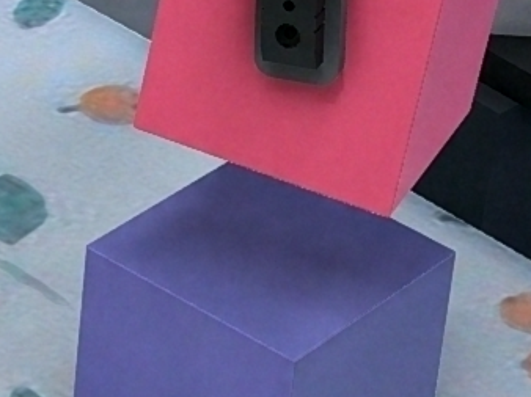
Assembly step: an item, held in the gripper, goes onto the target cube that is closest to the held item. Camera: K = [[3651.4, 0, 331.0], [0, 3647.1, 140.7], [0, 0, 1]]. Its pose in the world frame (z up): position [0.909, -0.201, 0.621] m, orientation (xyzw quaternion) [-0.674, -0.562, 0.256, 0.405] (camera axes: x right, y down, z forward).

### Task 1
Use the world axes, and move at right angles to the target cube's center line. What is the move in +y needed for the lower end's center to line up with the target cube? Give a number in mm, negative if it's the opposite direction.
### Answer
-4.1
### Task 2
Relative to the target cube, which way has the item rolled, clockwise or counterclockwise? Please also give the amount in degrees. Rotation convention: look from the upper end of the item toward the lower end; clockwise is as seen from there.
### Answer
17.9 deg counterclockwise
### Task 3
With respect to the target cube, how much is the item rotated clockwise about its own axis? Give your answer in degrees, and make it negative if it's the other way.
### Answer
-17.9
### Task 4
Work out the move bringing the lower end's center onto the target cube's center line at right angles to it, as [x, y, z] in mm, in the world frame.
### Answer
[-1.0, -4.1, 0.0]
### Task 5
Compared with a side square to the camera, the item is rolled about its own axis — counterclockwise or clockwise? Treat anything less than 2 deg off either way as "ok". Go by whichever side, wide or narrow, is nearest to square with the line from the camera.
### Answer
Clockwise
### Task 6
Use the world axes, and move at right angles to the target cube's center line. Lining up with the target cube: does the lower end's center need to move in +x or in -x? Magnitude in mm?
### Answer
1.0 mm -x
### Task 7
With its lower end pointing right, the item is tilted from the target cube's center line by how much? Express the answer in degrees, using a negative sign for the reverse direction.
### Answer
-5.2
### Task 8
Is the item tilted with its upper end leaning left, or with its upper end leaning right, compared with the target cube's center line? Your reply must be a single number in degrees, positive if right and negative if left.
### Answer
+5.2
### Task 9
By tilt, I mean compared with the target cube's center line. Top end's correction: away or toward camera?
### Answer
toward
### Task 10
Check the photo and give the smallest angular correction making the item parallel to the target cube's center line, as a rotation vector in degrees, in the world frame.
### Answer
[6, 3, 0]
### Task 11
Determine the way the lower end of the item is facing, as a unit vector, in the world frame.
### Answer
[0.05, -0.11, -0.99]
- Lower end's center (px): (304, 119)
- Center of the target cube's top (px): (272, 247)
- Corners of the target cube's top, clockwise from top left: (83, 244), (252, 143), (459, 251), (294, 361)
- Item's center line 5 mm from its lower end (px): (308, 103)
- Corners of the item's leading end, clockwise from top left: (227, 27), (470, 111), (389, 219), (131, 128)
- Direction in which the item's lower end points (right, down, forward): [-0.20, 0.86, 0.47]
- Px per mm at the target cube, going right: 3.8
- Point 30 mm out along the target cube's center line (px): (284, 153)
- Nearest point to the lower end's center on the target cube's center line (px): (288, 118)
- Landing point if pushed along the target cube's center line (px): (288, 249)
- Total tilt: 6.9 deg
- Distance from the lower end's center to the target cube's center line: 4.2 mm
